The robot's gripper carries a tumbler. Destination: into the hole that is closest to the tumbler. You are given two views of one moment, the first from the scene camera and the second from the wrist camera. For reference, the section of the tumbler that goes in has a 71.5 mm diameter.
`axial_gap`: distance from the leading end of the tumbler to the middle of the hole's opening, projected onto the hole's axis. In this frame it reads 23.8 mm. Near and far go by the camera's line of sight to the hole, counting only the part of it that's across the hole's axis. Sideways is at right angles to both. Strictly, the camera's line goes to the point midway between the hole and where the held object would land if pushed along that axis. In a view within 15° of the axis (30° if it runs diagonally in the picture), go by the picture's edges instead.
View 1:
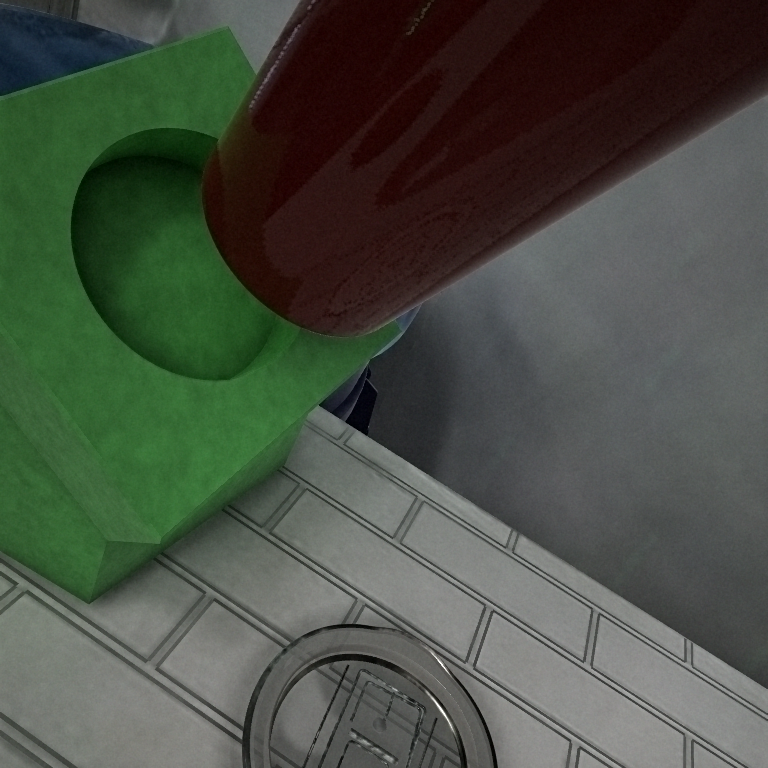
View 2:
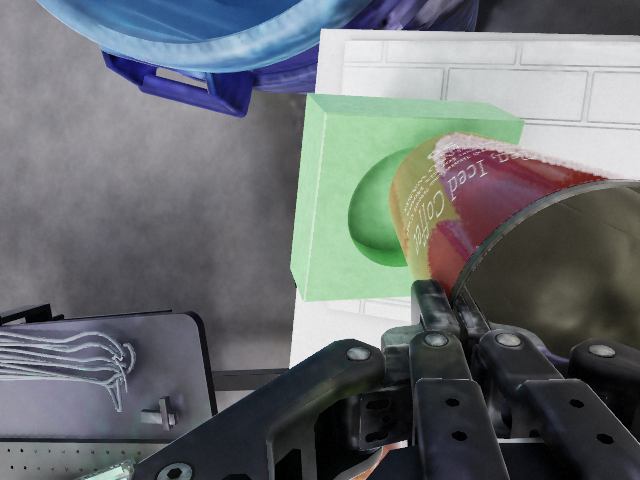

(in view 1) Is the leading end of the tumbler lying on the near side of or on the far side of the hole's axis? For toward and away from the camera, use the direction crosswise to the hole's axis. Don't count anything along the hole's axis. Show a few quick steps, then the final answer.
View 1: leading end at [309, 233], hole at [205, 253]
View 2: leading end at [452, 196], hole at [411, 210]
Let g be the gap along the axis, d the offset away from view 1's camera, and s the offset downward in view 1
s ≈ 9.8 mm
In view 1 it looks 28.4 mm out along the axis: 0.54 g + 0.84 d - 0.04 s = 28.4
In view 2 it looks 9.3 mm out along the axis: 0.57 g - 0.54 d + 0.61 s = 9.3
Solving: g = 23.8 mm, d = 19.0 mm
Final answer: far side

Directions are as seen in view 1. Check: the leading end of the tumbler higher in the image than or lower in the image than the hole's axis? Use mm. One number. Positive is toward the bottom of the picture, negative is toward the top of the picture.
+9.8

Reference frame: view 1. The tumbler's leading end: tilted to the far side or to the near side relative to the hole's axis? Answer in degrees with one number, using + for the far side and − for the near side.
-8

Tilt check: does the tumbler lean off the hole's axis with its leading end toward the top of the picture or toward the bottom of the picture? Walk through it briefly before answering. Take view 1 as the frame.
Leading end at [309, 233]
50 mm back along its center line: [420, 123]
If it were straight, that would be at [429, 168]
The difference has a component of 44.1 px toward the top of the picture
At about 4.31 px/mm, that's 44.1 / 4.31 = 10.2 mm
Its rear end leans asin(10.2 / 50) = 12° that way, so its leading end points toward the bottom of the picture
Final answer: down
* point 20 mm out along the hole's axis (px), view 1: [239, 232]
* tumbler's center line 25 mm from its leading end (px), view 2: [467, 210]
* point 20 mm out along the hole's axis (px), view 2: [425, 225]
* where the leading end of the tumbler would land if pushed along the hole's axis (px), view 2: [433, 179]
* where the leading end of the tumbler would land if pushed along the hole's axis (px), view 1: [267, 256]

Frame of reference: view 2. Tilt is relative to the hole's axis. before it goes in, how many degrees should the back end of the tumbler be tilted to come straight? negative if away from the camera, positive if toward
-14°
